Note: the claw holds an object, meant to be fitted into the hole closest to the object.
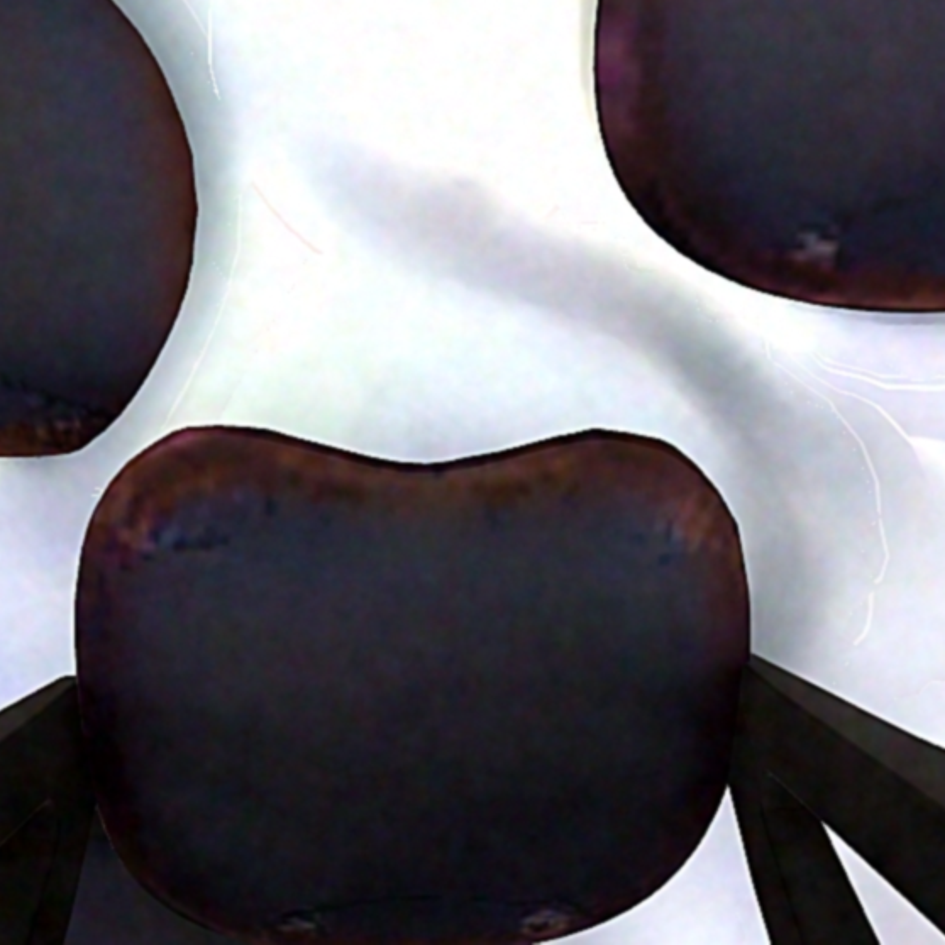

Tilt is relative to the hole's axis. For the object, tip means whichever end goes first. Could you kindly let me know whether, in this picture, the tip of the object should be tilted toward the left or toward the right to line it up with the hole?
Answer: The tip should be tilted toward the right.
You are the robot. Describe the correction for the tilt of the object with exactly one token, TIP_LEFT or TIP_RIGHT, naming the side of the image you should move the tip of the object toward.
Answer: TIP_RIGHT
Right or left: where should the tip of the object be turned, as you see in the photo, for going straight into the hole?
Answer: right
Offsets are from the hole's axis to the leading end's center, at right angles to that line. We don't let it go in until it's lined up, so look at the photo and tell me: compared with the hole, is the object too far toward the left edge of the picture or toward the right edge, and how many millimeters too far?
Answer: Toward the left edge, 12.4 mm
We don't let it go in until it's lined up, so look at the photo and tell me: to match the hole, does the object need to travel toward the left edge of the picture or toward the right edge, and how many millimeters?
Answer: Toward the right edge, 12.4 mm
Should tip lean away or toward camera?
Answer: away
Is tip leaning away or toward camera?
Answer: toward
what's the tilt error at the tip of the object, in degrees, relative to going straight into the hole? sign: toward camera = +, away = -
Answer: +2.8°
